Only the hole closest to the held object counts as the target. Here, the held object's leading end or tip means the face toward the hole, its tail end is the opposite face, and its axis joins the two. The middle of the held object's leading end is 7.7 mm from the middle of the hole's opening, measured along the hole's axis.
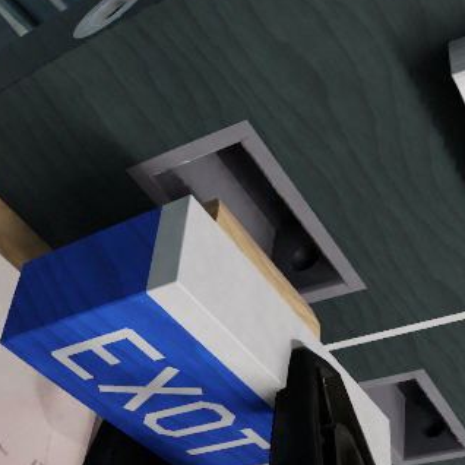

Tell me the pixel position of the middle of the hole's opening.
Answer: (252, 231)

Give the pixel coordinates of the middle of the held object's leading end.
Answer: (235, 268)

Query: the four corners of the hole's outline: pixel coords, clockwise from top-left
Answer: (152, 176), (240, 141), (343, 281), (263, 303)

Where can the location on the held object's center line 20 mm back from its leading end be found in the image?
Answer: (227, 352)

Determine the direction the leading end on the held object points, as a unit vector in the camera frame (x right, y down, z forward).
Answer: [0.03, -0.78, 0.62]

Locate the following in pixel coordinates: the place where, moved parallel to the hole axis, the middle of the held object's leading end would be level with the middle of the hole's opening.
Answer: (241, 240)

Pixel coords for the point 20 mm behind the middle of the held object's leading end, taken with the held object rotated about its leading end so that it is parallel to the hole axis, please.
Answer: (218, 350)

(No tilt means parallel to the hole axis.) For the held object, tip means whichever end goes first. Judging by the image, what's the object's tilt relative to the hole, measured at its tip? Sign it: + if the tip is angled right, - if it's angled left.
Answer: -4.7°

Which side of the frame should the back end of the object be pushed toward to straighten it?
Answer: Left

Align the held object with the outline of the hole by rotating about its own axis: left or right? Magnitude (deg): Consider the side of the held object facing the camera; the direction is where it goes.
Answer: 1.2° left

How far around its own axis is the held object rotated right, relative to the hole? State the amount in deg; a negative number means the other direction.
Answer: 1.2

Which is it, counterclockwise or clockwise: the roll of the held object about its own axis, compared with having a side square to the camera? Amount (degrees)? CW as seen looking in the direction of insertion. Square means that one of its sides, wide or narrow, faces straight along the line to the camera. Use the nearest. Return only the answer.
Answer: 35.0° counterclockwise

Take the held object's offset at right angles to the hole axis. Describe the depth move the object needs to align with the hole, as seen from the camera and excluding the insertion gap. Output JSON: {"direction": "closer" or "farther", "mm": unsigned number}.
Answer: {"direction": "closer", "mm": 3.3}

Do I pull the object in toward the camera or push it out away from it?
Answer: Pull it in toward the camera, 3.3 mm.
